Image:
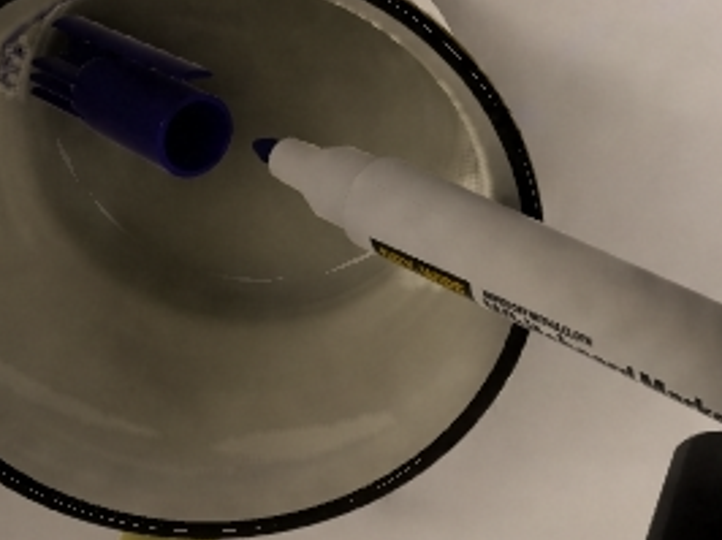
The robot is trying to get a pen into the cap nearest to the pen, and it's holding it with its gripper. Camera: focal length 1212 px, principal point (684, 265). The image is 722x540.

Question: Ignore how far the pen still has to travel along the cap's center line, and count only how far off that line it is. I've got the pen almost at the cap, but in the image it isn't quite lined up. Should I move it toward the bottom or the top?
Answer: bottom
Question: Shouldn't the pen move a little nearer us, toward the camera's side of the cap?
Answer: No
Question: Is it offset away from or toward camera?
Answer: Toward
